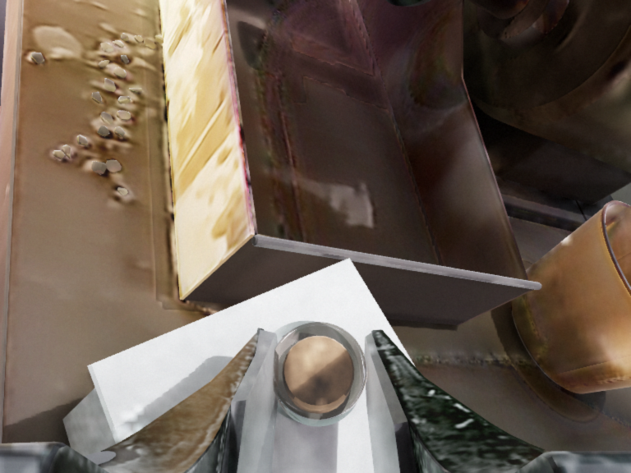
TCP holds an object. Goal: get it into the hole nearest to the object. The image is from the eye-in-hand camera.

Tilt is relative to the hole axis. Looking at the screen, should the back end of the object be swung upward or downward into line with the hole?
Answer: upward
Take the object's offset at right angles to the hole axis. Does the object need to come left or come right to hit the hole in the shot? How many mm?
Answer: Left, 1.7 mm
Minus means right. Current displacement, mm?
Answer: -1.7 mm
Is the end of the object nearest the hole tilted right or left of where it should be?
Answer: right
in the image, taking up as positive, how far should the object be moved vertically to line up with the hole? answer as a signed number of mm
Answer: +4.0 mm
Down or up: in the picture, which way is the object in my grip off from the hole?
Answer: down
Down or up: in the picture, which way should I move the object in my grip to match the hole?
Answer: up
